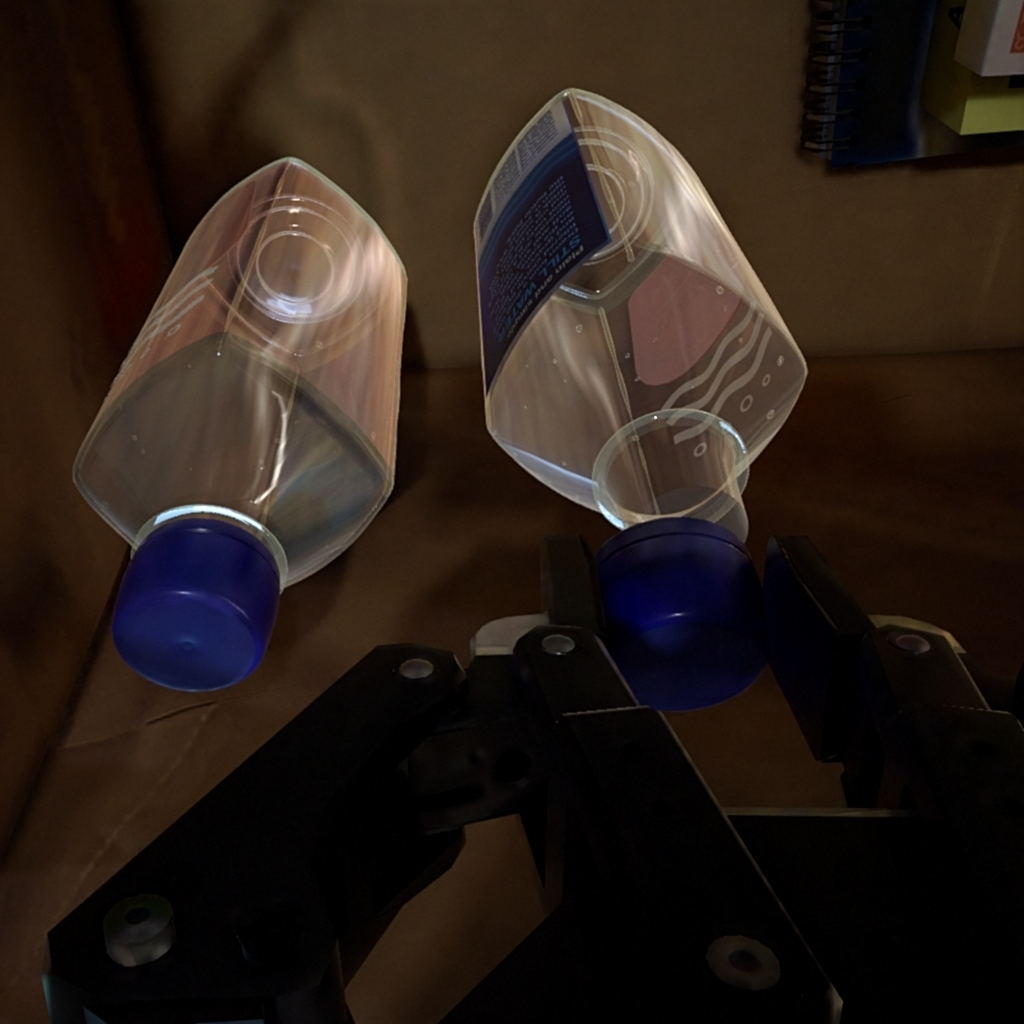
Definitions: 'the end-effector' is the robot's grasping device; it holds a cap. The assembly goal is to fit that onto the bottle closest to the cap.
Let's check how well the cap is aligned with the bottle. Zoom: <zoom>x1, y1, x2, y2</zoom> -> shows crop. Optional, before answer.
<zoom>510, 400, 780, 670</zoom>
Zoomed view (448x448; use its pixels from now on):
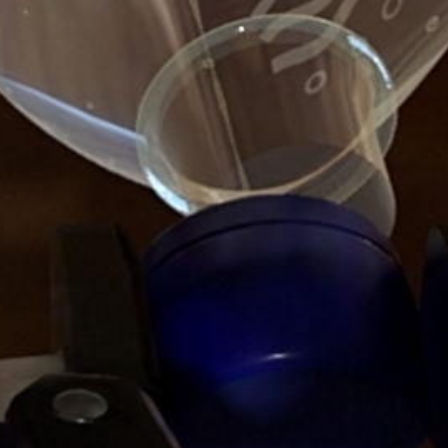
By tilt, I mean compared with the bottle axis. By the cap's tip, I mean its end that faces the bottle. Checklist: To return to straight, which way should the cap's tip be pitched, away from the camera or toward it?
The tip should be pitched 6.3° away from the camera.
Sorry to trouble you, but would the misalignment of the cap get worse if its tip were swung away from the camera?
No
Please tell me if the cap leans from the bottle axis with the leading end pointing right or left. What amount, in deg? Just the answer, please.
right, 4.6 degrees
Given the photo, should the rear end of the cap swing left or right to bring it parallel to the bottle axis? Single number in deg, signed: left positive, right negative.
-4.6
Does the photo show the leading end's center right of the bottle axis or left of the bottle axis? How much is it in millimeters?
left, 5.6 mm
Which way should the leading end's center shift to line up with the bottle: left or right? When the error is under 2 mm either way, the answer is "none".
right
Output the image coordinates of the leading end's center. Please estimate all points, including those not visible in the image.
x=261, y=283
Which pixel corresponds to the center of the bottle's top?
x=297, y=223
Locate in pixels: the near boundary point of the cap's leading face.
x=232, y=194
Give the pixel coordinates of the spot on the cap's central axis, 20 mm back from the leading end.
x=286, y=432
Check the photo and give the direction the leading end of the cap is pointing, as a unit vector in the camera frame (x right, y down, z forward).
[-0.01, -0.71, 0.70]
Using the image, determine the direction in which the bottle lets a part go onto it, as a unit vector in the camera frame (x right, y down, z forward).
[-0.06, -0.62, 0.78]
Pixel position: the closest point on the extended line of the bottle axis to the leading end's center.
x=311, y=271
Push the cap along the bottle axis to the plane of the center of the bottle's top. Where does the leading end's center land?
x=248, y=235
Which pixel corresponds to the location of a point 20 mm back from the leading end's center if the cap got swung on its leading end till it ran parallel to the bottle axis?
x=298, y=415
